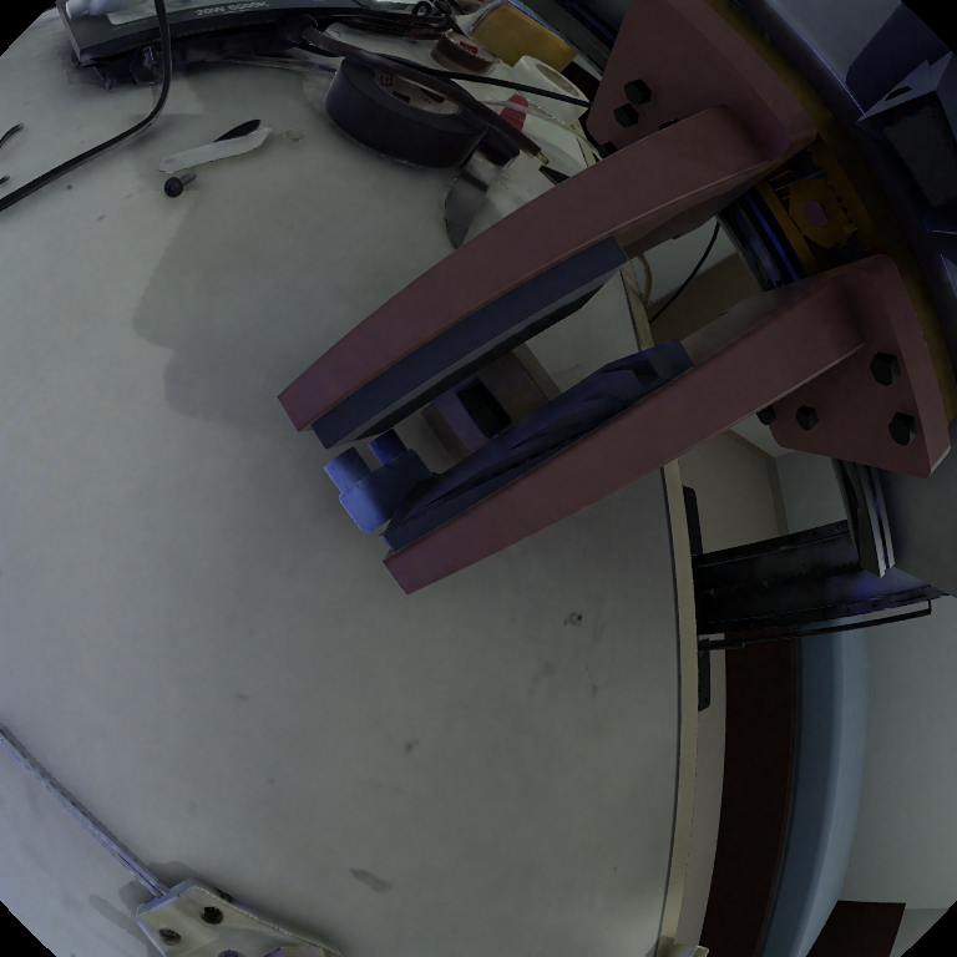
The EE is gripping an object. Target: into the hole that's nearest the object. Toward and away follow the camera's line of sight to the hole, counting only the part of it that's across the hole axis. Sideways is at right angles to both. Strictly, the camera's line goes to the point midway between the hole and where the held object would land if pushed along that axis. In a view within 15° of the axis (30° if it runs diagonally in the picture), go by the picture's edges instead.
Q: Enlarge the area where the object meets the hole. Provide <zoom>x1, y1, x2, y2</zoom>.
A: <zoom>340, 290, 610, 560</zoom>
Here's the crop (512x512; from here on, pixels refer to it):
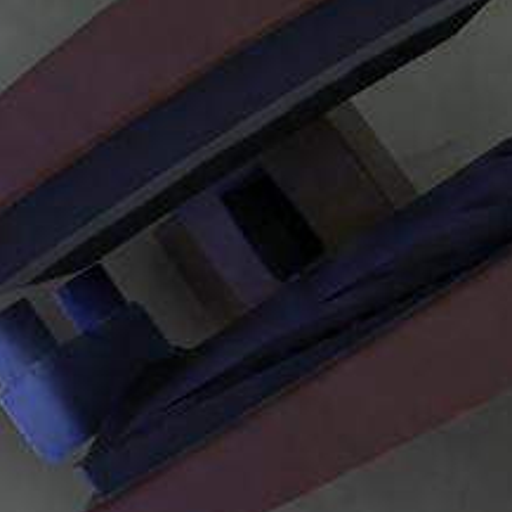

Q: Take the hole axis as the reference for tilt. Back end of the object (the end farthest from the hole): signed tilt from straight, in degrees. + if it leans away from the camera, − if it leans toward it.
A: -7°

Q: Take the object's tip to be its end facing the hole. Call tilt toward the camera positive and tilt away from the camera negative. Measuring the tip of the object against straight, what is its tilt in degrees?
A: -7°

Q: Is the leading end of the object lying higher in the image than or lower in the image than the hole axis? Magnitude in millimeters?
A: lower, 0.3 mm

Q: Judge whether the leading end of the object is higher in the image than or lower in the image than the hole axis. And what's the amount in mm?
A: lower, 0.3 mm

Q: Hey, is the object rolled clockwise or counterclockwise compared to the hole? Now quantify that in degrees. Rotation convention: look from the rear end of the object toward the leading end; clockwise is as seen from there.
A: clockwise, 2°

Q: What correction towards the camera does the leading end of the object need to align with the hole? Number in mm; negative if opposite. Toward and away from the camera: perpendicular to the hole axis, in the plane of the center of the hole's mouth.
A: +8.2

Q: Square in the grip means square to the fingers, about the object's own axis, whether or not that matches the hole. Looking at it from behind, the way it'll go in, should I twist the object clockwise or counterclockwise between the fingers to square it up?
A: clockwise

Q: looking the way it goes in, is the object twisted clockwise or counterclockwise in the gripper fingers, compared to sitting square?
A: counterclockwise

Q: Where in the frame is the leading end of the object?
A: (125,319)

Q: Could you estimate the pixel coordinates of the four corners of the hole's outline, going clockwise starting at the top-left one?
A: (216,198), (261,162), (328,252), (281,286)

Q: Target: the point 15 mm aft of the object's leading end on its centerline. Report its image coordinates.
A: (45,375)

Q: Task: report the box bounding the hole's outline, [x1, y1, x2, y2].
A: [216, 162, 328, 286]

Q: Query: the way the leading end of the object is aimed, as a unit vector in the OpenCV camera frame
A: [0.20, -0.28, 0.94]

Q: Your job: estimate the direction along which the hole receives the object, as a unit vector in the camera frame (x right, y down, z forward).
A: [0.30, -0.32, 0.90]

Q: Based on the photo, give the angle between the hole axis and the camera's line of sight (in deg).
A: 20°

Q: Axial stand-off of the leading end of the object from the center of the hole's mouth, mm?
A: 18.1 mm
